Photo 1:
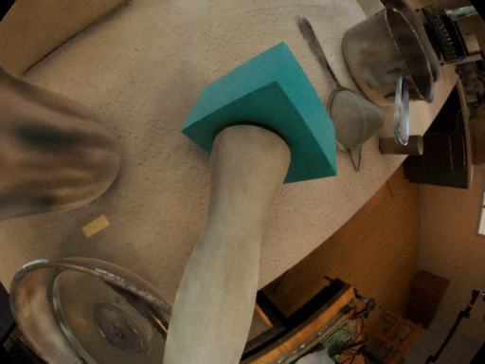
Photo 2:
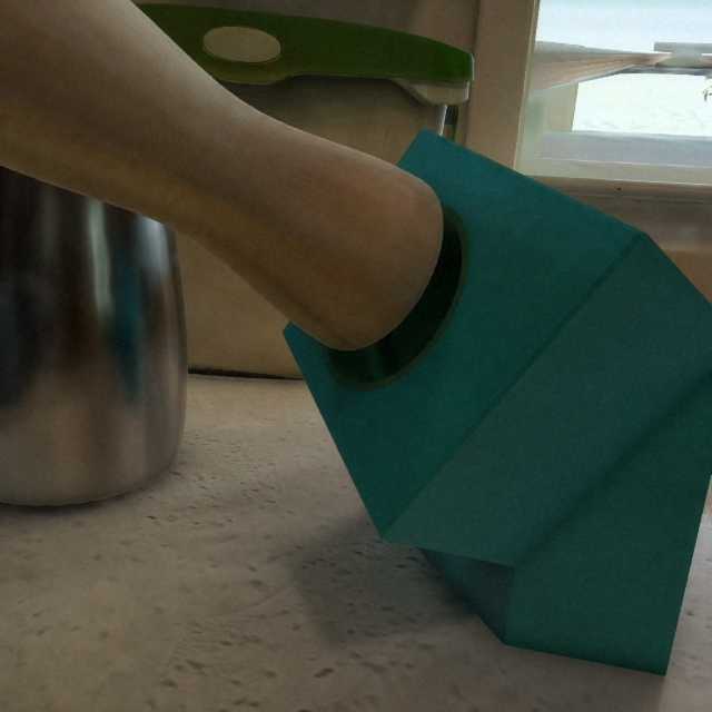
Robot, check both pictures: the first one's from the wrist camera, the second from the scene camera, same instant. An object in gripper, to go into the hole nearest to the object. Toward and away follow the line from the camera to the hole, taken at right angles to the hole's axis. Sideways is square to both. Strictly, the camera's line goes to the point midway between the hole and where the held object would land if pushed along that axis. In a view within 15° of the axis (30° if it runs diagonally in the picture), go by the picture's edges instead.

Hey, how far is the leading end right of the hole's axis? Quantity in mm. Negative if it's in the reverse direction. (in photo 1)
+1
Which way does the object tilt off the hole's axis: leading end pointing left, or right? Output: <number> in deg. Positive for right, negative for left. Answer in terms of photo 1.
0
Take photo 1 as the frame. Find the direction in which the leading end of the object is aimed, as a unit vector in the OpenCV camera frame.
[0.22, -0.87, 0.43]
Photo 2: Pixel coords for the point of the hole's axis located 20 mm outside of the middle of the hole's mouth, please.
(323, 257)
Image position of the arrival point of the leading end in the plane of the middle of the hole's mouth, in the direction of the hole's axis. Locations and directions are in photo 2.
(390, 276)
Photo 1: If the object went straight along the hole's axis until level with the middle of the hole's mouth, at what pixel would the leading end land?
(254, 143)
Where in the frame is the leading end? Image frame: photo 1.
(252, 148)
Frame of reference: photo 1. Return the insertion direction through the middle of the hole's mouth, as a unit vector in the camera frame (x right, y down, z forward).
[0.22, -0.87, 0.44]
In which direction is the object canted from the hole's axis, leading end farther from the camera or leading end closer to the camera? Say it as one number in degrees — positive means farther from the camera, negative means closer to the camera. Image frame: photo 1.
-1
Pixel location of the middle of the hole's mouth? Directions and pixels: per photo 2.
(386, 293)
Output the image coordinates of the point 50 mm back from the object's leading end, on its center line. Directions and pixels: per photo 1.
(231, 232)
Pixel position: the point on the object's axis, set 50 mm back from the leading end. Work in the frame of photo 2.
(191, 157)
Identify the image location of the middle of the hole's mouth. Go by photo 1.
(252, 147)
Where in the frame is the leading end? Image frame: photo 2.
(378, 268)
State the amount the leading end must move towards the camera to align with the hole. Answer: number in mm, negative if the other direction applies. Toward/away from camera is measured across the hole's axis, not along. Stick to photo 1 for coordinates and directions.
-5
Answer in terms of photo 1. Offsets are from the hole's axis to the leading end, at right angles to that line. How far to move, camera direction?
5 mm away from the camera.
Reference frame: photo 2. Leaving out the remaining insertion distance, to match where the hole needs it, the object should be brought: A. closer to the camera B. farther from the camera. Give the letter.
A
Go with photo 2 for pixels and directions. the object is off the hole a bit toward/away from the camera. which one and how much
away, 2 mm
